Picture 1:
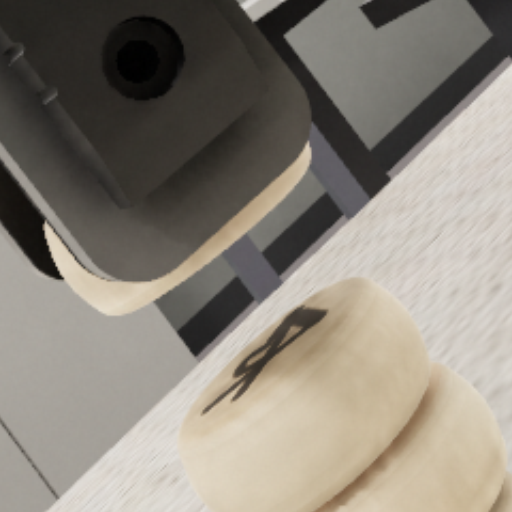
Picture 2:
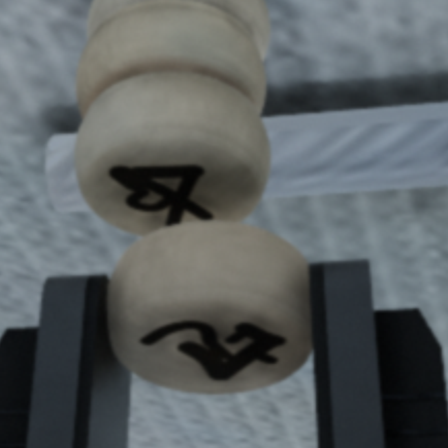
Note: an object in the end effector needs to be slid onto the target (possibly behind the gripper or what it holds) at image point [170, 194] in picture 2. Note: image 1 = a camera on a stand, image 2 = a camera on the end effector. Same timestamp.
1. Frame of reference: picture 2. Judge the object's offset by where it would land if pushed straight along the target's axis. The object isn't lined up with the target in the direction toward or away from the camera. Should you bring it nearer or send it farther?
Farther

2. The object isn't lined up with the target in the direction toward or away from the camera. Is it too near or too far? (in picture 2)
Too near

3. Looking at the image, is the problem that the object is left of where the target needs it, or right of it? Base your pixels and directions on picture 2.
It's right of it.
